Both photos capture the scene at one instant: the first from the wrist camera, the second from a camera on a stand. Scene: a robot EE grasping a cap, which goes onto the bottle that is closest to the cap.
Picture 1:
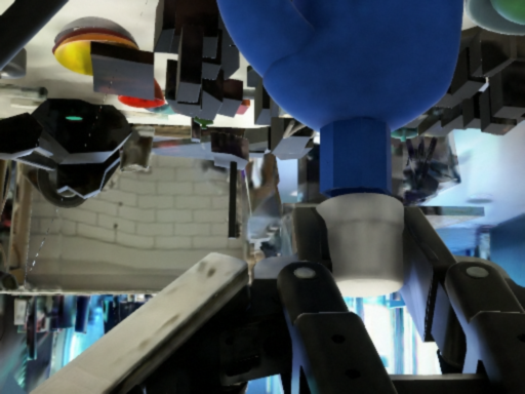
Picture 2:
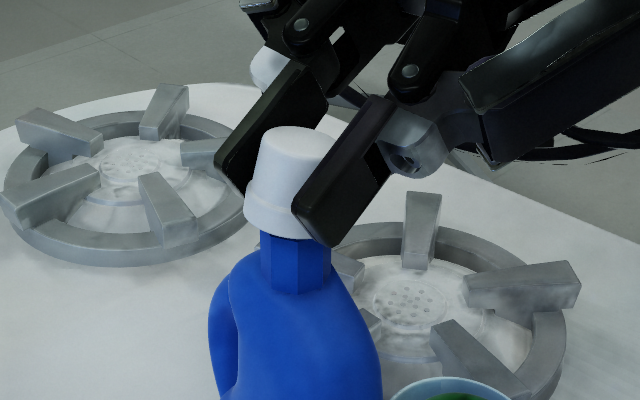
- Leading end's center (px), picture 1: (358, 210)
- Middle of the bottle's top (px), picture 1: (355, 193)
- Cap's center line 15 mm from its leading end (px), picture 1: (361, 260)
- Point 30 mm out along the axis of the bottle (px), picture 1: (356, 301)
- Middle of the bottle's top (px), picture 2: (295, 220)
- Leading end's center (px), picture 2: (288, 217)
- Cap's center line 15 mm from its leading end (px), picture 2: (297, 167)
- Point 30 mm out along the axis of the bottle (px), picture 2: (295, 127)
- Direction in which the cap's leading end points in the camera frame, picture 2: [-0.18, 0.89, 0.42]
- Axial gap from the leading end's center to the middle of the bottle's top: 4 mm
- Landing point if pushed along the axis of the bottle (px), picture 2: (288, 229)
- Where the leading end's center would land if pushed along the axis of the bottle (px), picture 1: (358, 196)
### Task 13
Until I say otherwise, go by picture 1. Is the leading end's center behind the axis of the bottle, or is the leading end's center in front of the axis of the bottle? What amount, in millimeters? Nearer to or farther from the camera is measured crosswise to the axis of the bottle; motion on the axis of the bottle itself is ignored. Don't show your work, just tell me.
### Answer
Behind, 5 mm
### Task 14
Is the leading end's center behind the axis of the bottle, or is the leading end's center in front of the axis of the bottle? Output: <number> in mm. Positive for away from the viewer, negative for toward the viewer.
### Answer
5
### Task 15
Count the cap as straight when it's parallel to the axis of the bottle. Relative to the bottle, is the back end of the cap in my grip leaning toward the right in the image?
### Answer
Yes
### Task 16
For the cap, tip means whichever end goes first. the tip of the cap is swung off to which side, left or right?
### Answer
left
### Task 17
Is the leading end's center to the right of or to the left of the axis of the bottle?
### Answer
Right
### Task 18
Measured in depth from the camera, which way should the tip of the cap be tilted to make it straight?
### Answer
Toward the camera
